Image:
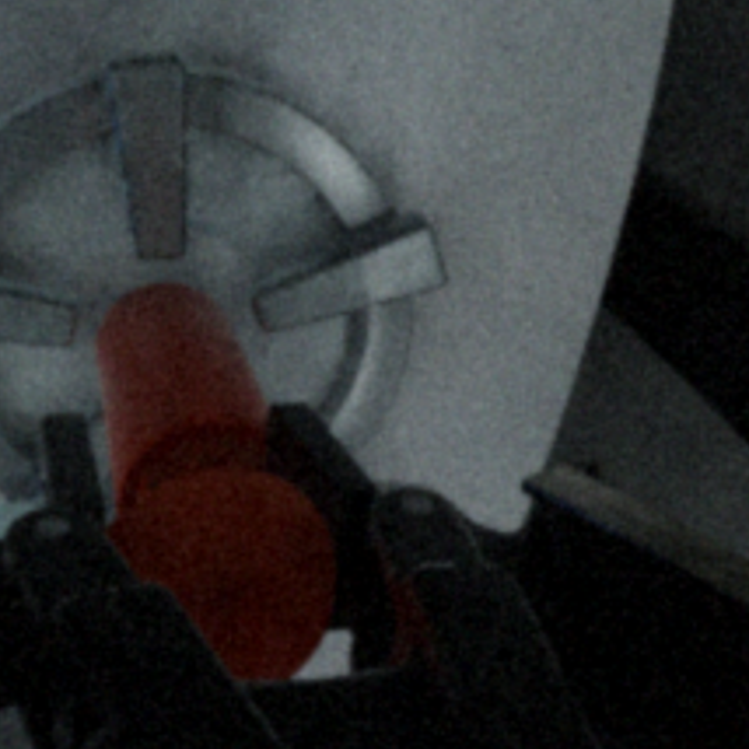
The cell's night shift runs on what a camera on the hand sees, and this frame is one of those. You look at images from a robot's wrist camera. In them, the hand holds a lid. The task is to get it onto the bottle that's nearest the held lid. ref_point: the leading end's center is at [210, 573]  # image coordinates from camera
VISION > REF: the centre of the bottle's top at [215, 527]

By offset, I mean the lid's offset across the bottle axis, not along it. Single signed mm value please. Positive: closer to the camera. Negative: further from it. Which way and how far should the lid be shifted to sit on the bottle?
-15

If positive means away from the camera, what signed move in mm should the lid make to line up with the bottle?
+15 mm

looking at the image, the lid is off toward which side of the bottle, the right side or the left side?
the left side

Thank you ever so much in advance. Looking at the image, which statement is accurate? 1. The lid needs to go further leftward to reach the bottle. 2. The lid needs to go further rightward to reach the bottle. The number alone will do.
2

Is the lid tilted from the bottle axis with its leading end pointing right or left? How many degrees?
left, 6°

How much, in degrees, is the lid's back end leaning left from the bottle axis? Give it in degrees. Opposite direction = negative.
-6
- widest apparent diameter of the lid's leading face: 247 px
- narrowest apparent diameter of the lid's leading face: 192 px
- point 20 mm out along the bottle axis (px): [227, 597]
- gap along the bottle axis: 33 mm
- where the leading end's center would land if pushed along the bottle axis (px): [191, 454]
